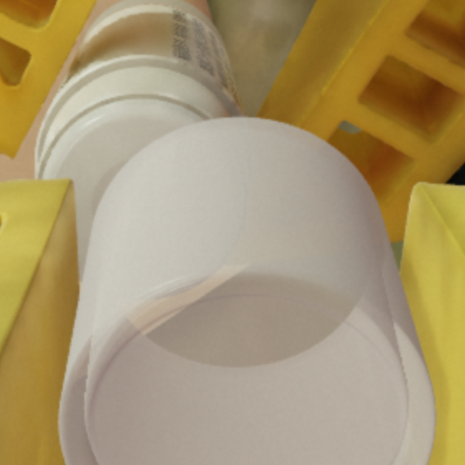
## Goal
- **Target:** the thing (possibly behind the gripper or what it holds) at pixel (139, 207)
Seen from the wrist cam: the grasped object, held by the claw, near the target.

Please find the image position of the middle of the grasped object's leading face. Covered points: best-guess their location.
(237, 251)
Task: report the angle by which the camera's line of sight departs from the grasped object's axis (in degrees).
28
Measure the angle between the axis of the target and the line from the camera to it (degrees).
15
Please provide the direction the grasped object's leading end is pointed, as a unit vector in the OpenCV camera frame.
[0.00, -0.44, 0.90]
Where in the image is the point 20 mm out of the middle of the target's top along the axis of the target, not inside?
(129, 268)
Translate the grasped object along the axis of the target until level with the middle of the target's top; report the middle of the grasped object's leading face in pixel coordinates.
(232, 197)
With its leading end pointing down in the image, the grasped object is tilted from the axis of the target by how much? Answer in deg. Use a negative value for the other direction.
-11
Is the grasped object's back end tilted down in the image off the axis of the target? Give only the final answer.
yes
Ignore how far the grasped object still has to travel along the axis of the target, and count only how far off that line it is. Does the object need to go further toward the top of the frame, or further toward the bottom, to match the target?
Further toward the bottom
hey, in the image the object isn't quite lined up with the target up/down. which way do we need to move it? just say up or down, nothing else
down
